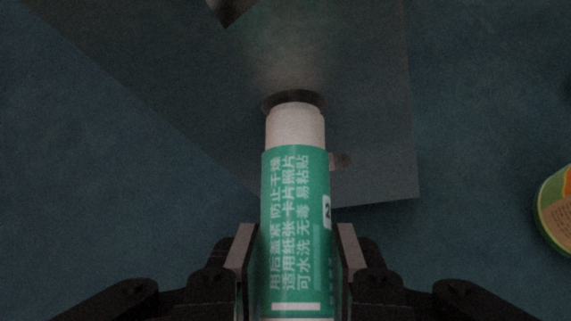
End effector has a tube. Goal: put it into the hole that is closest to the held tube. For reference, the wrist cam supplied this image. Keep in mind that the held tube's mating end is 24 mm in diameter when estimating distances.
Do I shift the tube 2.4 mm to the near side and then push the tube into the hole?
No. That move goes the wrong way. Tilt the tube's rear end 3° right and 4° to the near side, pivoting on its leading end. Shift the tube 2.4 mm to the far side. Then guide it straight in.
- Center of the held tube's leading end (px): [294, 112]
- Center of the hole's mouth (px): [294, 106]
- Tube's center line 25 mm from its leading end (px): [295, 177]
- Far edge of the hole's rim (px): [295, 121]
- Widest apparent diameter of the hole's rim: 66 px
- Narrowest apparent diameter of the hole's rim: 32 px
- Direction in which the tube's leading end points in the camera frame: [0.00, -0.95, 0.32]
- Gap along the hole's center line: 3.9 mm
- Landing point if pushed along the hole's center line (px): [294, 103]
